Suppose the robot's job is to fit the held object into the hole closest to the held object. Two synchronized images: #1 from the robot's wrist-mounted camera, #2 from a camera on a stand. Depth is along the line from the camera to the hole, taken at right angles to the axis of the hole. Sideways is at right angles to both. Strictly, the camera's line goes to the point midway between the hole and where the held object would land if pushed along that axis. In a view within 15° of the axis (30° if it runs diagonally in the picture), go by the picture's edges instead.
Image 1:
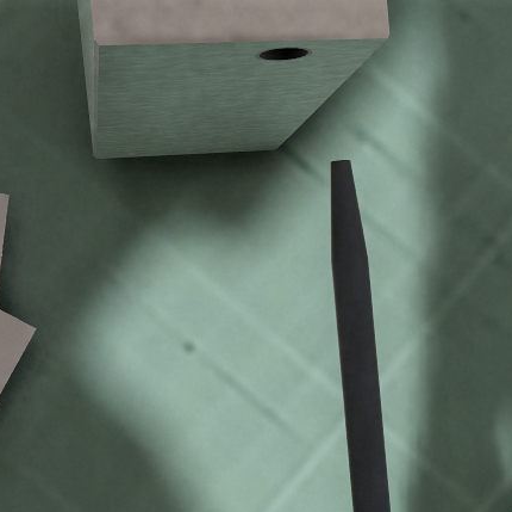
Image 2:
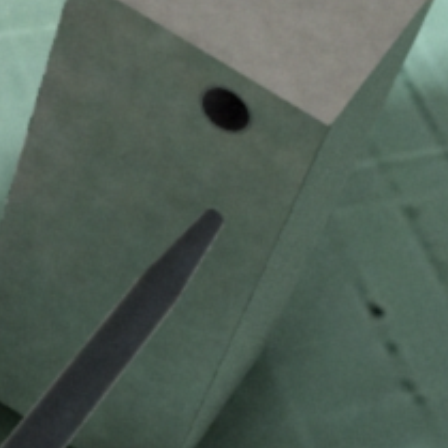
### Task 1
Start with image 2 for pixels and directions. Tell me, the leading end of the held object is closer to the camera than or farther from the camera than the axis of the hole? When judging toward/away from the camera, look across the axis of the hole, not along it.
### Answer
farther
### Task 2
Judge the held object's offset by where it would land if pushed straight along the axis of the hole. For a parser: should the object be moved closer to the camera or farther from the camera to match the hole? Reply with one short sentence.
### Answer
It should be moved closer to the camera.
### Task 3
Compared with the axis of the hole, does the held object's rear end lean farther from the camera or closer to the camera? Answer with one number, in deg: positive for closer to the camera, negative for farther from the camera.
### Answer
0
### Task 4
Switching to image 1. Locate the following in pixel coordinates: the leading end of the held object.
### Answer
(340, 161)
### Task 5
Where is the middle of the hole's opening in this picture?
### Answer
(283, 54)
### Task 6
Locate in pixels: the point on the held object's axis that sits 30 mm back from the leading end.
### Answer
(362, 404)
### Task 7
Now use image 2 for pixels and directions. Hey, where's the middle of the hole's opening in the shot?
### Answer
(225, 109)
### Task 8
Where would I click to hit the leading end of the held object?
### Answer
(213, 218)
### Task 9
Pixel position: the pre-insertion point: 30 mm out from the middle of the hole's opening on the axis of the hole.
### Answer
(80, 280)
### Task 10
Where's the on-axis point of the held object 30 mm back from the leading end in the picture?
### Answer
(60, 413)
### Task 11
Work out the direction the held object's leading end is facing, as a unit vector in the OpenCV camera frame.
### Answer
[0.39, -0.53, 0.75]
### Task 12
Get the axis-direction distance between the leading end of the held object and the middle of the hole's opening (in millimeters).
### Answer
12.6 mm
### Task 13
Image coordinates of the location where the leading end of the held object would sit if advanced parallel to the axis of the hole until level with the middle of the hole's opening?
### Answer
(268, 149)
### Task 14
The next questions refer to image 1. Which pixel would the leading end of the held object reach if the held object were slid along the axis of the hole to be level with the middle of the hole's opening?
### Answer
(331, 56)
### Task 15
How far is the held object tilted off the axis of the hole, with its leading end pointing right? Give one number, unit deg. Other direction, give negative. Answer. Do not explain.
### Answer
0
